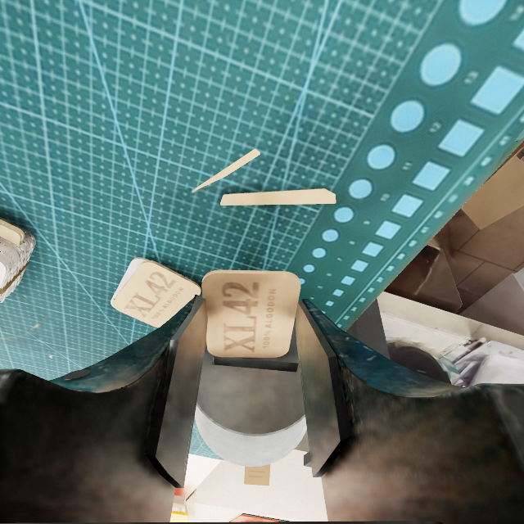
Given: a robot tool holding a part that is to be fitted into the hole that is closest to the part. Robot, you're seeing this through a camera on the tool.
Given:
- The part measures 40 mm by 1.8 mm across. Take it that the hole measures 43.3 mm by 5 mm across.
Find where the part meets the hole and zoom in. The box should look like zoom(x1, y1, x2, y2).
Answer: zoom(130, 190, 340, 400)
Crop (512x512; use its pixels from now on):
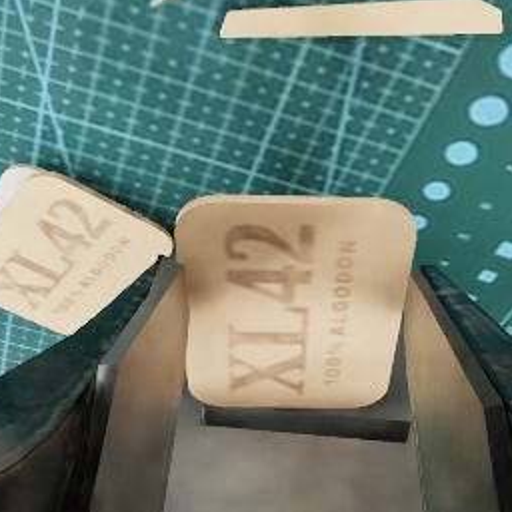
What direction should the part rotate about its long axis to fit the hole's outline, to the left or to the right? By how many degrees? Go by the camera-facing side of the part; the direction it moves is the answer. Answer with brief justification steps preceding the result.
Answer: Across its leading end, its midline runs from (205, 403) to (368, 404)
Matched to the hole, that would run from (206, 396) to (368, 411)
So it's rolled about 5° to the right
Answer: Left, 5 deg
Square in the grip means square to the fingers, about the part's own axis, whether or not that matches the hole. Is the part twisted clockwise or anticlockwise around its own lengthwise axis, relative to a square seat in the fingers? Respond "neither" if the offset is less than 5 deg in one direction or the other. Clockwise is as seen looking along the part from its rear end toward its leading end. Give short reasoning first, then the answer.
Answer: Across its leading end, its midline runs from (205, 403) to (368, 404)
Square in the fingers, that would run from (205, 402) to (368, 405)
So it's rolled about 1° anticlockwise
Answer: neither
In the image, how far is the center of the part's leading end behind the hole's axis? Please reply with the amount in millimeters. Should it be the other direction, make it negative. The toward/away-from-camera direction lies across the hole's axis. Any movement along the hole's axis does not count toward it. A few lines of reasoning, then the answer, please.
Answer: Leading end at (287, 403), hole at (306, 423)
Gap along the axis ≈ 1.3 mm
Pushed straight in, it lands at (287, 407)
Its miss has a component of 15.2 px away from the viewer
Scale that way ≈ 4.34 px/mm
Offset = 15.2 / 4.34 = 3.5 mm
Answer: 3.5
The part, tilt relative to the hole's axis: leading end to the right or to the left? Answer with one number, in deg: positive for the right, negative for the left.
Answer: 0
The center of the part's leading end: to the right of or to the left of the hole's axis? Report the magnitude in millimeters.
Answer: Left, 4.1 mm
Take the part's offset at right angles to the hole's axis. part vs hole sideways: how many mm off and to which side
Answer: 4.1 mm, left
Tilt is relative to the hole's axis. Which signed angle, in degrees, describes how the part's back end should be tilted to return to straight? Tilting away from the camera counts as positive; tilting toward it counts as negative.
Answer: -2°
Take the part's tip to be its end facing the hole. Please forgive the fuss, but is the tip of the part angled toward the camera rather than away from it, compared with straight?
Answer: Yes
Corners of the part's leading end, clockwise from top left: (206, 399), (368, 400), (369, 408), (205, 406)
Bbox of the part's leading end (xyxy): [205, 399, 369, 408]
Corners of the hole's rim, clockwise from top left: (203, 403), (411, 421), (411, 443), (199, 425)
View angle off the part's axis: 32 deg
